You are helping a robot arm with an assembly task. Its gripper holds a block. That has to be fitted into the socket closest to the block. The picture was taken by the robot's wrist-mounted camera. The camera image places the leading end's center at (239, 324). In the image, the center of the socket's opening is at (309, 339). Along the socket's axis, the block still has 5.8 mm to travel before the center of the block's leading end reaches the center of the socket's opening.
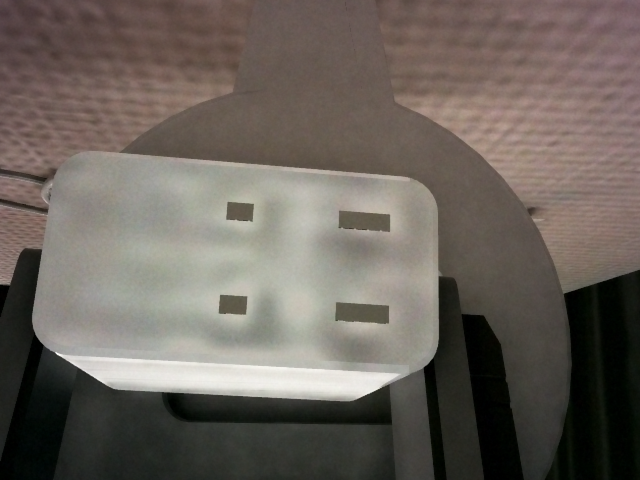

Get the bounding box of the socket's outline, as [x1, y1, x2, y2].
[159, 253, 450, 426]
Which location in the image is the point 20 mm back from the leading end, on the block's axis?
(241, 303)
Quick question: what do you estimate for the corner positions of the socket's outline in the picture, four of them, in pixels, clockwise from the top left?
(170, 253), (447, 263), (450, 426), (159, 421)
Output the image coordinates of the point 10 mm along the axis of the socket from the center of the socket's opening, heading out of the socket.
(314, 335)
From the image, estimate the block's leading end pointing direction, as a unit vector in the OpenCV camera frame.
[-0.12, 0.28, 0.95]
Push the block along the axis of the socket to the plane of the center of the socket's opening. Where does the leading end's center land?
(239, 327)
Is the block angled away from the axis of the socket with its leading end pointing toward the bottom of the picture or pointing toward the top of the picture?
Down
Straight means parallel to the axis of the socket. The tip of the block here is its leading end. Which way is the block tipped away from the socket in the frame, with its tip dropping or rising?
dropping
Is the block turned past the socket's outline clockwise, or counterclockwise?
clockwise
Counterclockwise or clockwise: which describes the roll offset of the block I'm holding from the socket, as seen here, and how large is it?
Clockwise, 2°.
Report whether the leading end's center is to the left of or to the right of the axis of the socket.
Left
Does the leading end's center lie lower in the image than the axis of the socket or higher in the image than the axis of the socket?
Higher
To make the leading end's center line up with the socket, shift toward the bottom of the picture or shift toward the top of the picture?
Down
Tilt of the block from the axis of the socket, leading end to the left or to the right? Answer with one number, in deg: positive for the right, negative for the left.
-1
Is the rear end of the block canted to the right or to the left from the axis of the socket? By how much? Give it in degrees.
Right, 1 deg
